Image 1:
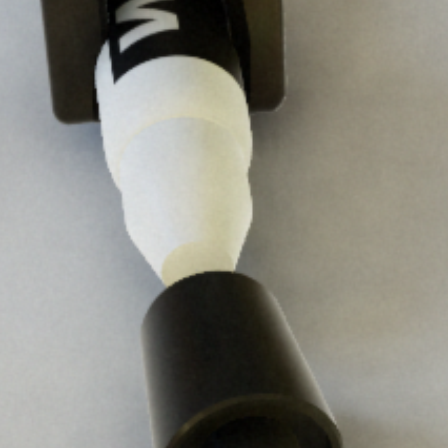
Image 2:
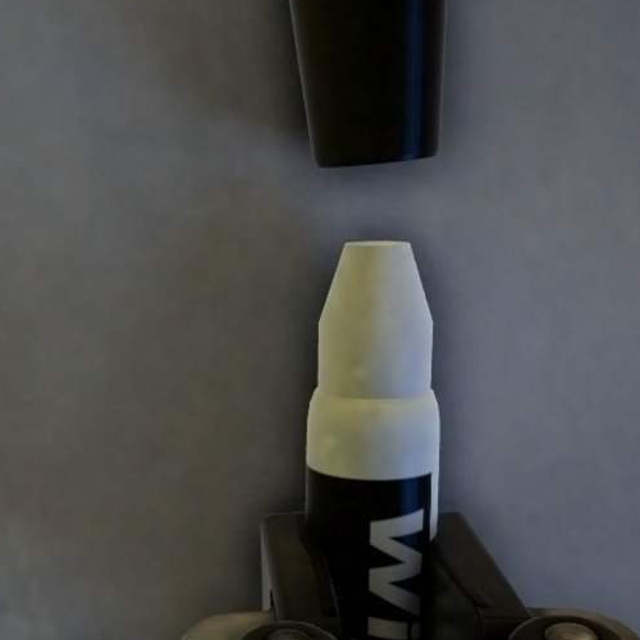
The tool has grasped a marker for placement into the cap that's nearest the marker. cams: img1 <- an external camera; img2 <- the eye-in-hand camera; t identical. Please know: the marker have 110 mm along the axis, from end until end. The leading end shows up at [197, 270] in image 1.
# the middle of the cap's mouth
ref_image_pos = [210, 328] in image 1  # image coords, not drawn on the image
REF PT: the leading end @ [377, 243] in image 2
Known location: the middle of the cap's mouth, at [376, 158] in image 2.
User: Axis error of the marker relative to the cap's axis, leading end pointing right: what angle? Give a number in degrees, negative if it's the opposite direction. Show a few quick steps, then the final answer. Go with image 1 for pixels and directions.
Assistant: Leading end at [197, 270]
50 mm back along its center line: [159, 14]
If it were straight, that would be at [127, 31]
The difference has a component of 35.9 px right
At about 8.1 px/mm, that's 35.9 / 8.1 = 4.4 mm
Its rear end leans asin(4.4 / 50) = 5° that way, so its leading end points left
Final answer: -5

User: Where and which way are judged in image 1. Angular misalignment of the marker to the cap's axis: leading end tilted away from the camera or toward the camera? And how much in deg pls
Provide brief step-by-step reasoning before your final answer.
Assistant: Leading end at [197, 270]
50 mm back along its center line: [159, 14]
If it were straight, that would be at [127, 31]
The difference has a component of 7.9 px toward the camera
At about 6.92 px/mm, that's 7.9 / 6.92 = 1.1 mm
Its rear end leans asin(1.1 / 50) = 1° that way, so its leading end points away from the camera
Final answer: Away, 1 degree
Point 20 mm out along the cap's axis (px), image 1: [179, 220]
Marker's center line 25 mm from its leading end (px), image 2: [372, 436]
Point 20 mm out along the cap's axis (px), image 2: [384, 318]
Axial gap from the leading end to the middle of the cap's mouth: 10.4 mm
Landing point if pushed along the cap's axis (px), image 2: [373, 158]
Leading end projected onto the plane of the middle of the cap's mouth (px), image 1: [214, 327]

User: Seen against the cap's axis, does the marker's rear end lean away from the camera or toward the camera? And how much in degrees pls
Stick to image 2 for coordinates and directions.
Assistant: Toward, 3 degrees
